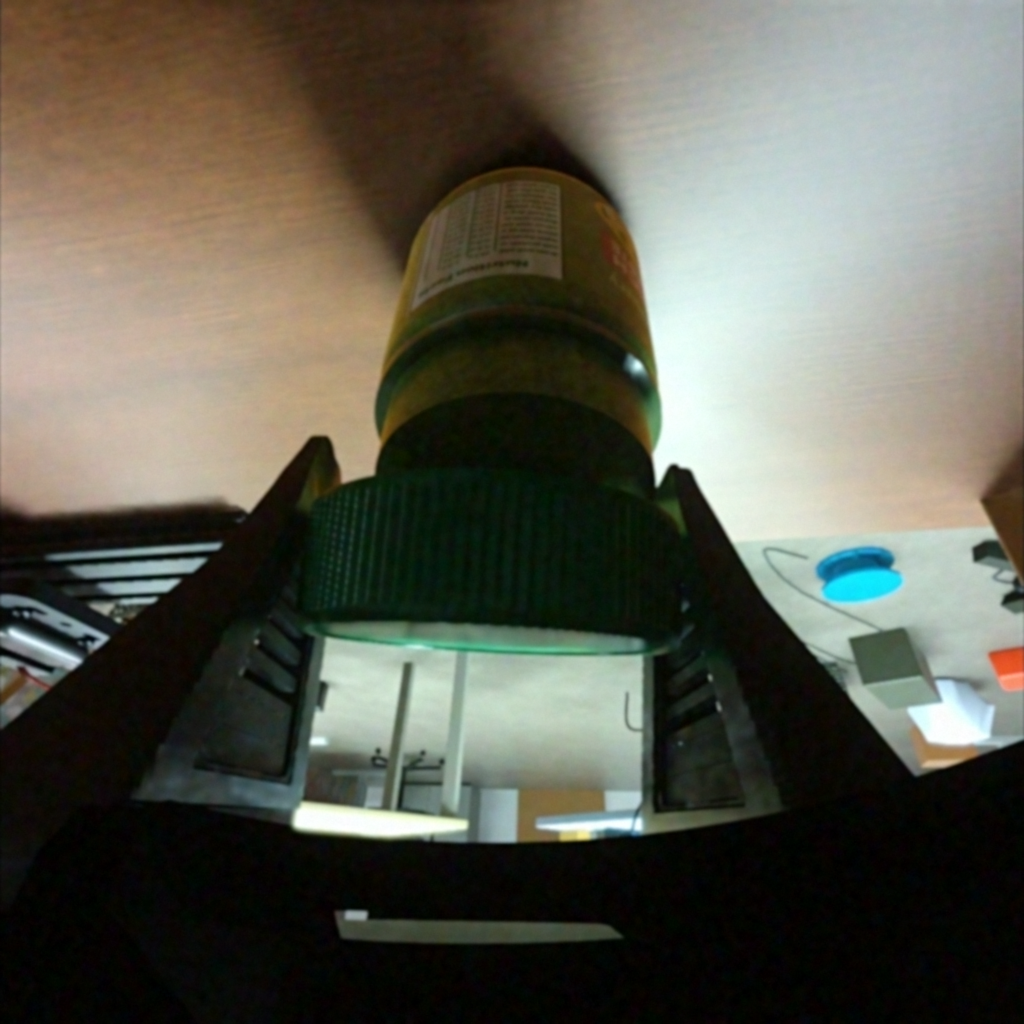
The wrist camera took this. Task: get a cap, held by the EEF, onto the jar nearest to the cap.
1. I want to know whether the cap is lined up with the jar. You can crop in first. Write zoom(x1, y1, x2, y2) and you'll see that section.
zoom(130, 150, 700, 720)
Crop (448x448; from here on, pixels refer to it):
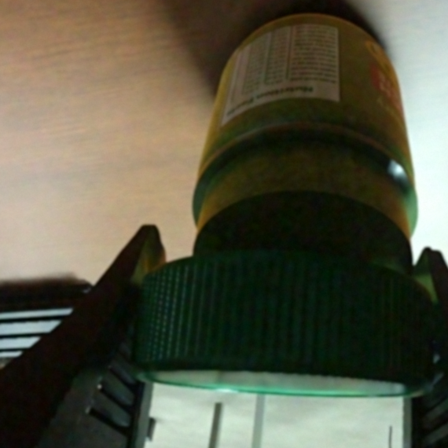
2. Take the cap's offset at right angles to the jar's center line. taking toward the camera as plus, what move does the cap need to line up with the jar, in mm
-7 mm
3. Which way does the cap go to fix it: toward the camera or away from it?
Away from the camera, 7 mm.
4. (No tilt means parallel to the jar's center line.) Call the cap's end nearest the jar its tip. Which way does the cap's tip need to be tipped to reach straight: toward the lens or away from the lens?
Away from the lens, by 17°.
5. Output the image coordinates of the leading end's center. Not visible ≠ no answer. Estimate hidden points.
(287, 302)
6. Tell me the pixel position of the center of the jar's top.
(302, 272)
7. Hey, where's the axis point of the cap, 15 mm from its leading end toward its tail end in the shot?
(283, 365)
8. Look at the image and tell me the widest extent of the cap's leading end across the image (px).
290
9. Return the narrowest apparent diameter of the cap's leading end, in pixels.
80
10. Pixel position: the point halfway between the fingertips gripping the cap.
(292, 252)
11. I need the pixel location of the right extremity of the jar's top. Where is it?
(412, 278)
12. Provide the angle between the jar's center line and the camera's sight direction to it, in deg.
54
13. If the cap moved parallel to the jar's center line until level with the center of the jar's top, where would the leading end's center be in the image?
(290, 256)
